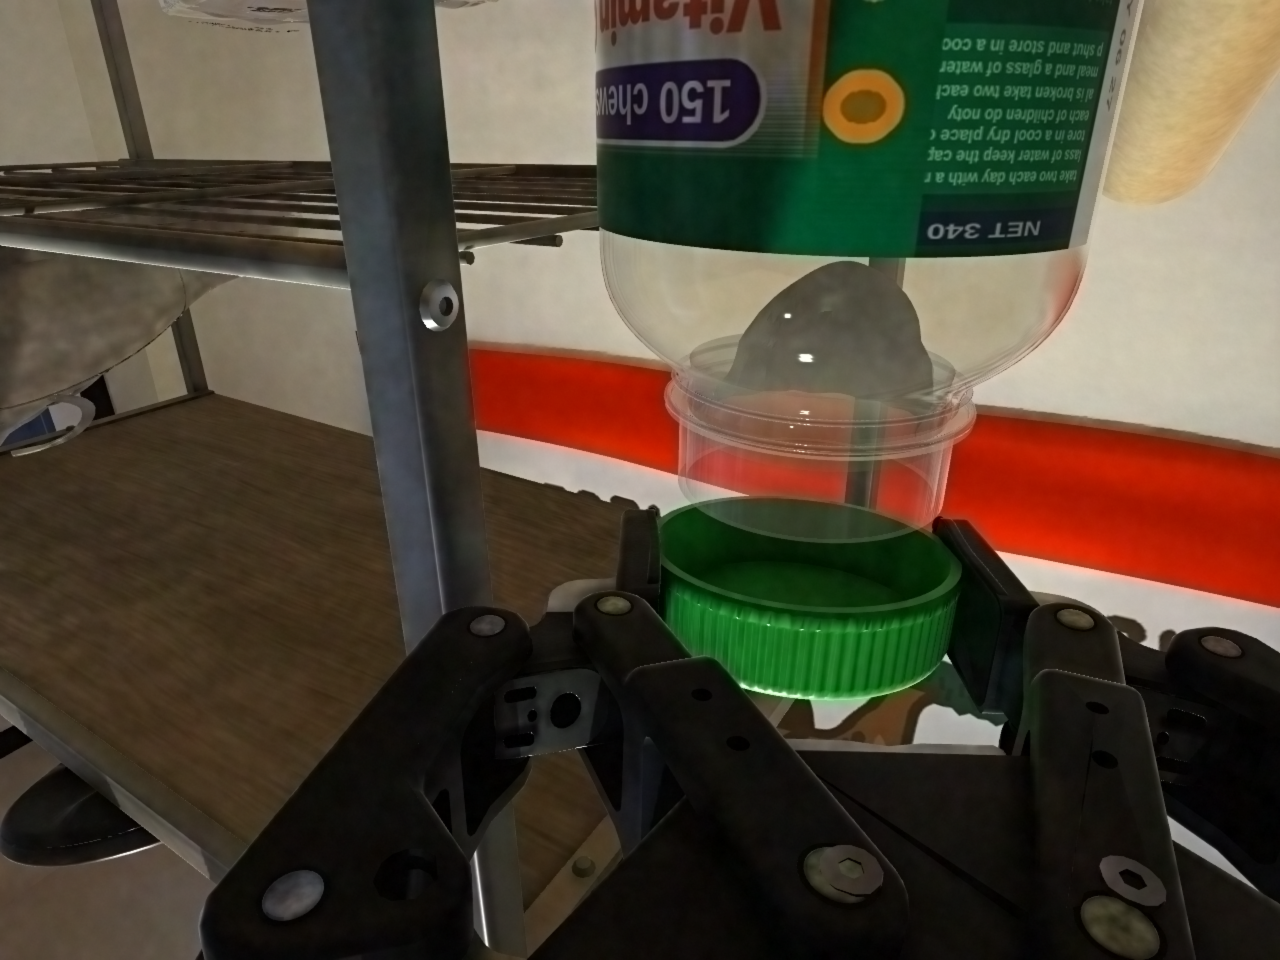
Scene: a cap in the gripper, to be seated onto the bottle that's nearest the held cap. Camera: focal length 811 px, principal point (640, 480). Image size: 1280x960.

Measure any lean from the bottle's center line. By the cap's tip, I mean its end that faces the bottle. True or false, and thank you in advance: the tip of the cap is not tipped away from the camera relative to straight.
False
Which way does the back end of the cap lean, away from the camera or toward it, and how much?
Toward the camera, 7 degrees.
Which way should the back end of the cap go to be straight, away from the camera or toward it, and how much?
Away from the camera, 7 degrees.
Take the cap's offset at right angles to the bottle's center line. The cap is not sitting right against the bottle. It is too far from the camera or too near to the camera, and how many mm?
Too near to the camera, by 6 mm.
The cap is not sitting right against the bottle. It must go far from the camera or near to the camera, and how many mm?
Far from the camera, by 6 mm.
